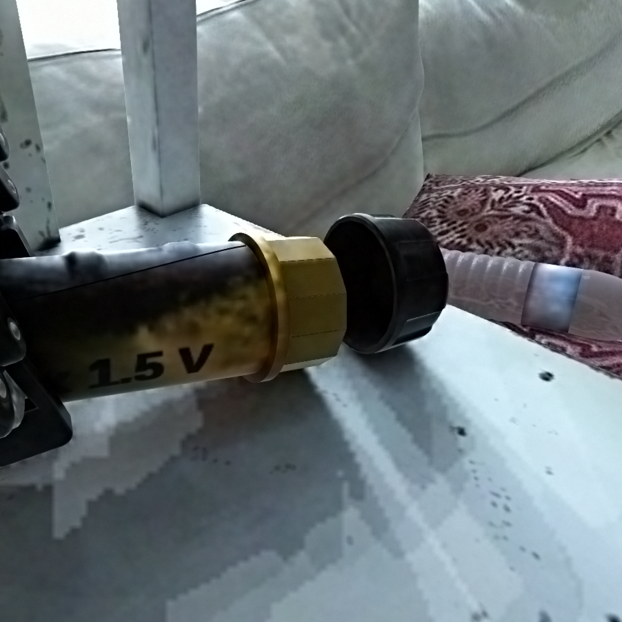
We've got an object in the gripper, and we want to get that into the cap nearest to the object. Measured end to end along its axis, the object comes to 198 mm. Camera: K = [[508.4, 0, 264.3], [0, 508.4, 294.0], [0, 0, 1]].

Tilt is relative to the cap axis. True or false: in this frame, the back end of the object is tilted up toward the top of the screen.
True

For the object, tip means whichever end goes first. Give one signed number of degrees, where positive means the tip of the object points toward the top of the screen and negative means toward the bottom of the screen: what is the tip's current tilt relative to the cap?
-2

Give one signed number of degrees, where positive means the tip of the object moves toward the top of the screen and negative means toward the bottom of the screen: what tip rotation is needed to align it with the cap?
2

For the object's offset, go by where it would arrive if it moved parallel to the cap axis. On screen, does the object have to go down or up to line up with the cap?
Up

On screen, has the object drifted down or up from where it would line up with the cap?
Down

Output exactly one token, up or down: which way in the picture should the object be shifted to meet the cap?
up

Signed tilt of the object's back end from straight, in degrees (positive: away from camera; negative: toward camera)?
-2°

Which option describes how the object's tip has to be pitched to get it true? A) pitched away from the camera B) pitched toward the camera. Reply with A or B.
B
